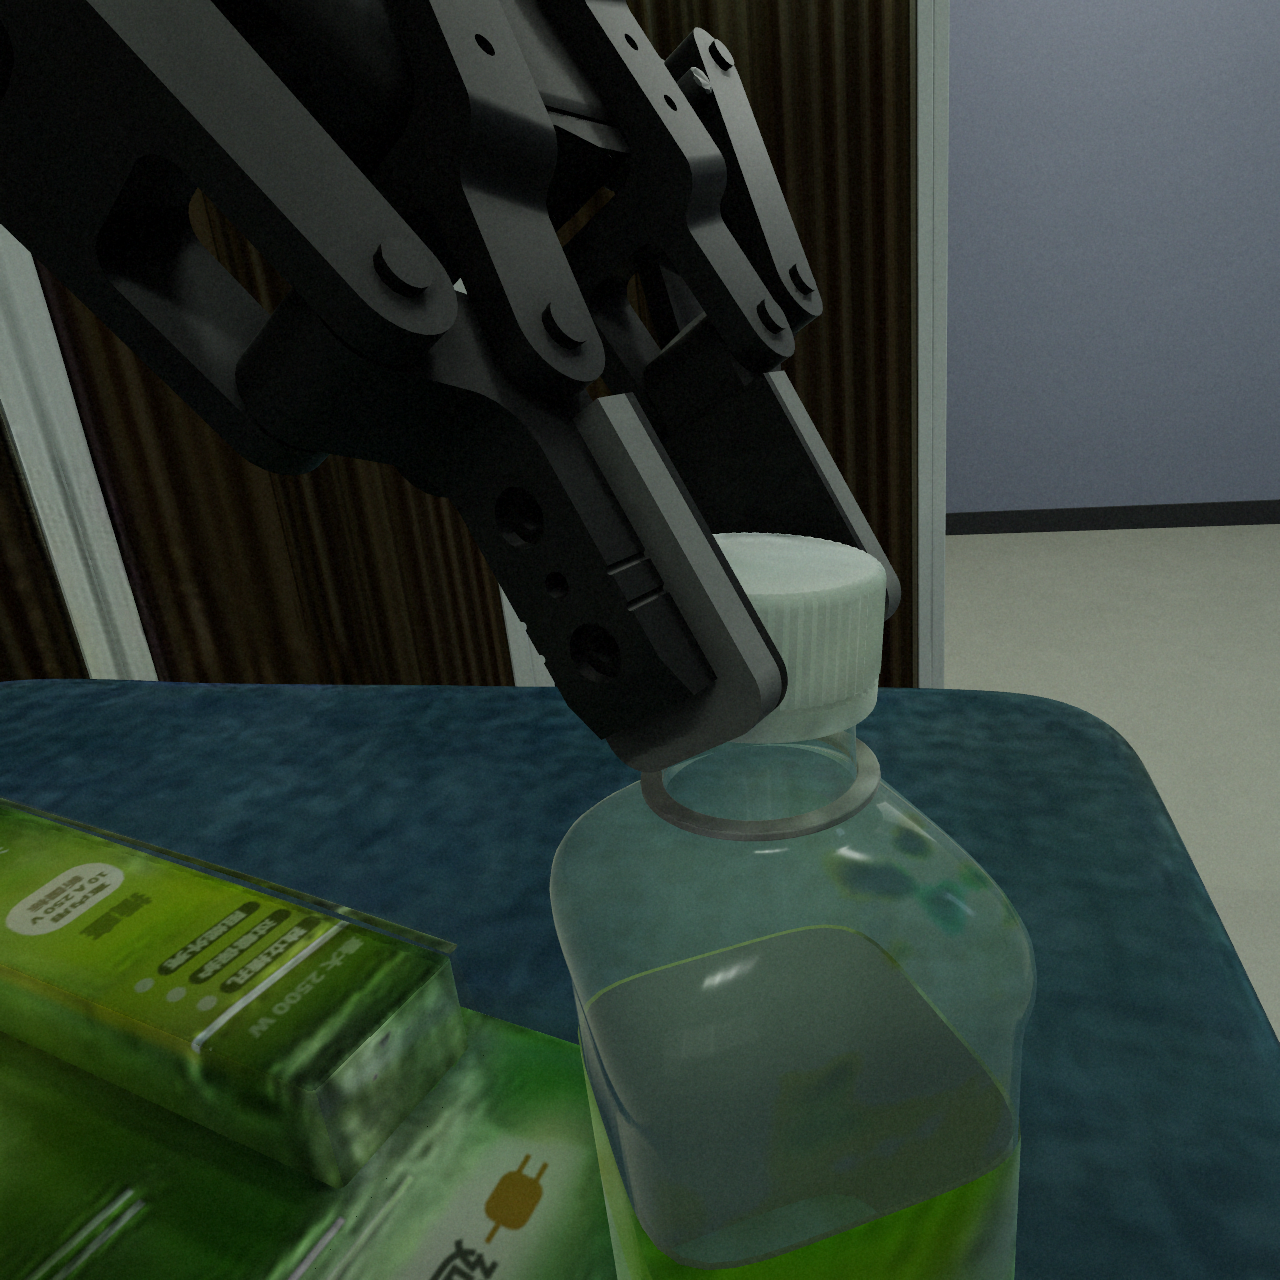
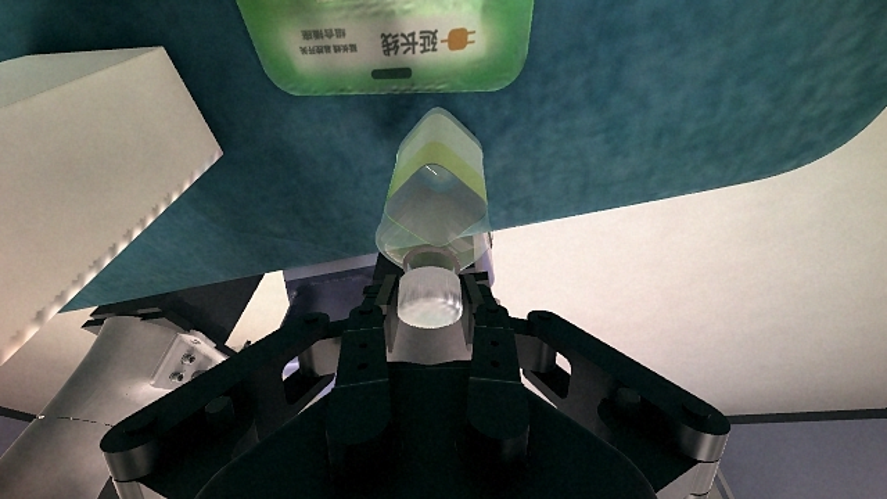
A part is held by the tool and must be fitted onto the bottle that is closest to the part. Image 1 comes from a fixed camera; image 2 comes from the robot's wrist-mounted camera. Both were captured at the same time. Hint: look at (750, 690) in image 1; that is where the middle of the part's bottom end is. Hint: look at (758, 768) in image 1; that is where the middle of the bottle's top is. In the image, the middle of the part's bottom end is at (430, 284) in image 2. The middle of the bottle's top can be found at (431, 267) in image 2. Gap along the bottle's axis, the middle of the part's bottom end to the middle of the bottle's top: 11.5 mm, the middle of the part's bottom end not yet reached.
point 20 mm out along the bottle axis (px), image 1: (748, 628)
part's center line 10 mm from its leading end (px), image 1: (753, 617)
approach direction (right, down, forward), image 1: [0.10, 0.93, 0.35]
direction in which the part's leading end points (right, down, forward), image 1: [0.01, 0.94, 0.34]
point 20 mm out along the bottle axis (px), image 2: (429, 298)
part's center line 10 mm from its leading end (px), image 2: (429, 301)
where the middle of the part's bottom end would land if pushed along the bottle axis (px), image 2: (431, 267)
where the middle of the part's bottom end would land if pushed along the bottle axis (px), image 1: (756, 768)

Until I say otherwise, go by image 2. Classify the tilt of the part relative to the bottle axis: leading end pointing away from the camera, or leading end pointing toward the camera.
toward

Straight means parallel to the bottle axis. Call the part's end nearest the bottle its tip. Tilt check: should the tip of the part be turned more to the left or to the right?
right

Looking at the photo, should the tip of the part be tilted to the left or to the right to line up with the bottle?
To the right.

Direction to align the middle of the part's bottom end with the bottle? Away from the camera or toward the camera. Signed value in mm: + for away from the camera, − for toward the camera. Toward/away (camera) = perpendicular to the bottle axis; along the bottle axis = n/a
+0.2

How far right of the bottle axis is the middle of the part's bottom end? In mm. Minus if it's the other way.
-0.1

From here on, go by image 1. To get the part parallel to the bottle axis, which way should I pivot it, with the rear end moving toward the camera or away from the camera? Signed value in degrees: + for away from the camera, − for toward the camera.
-1
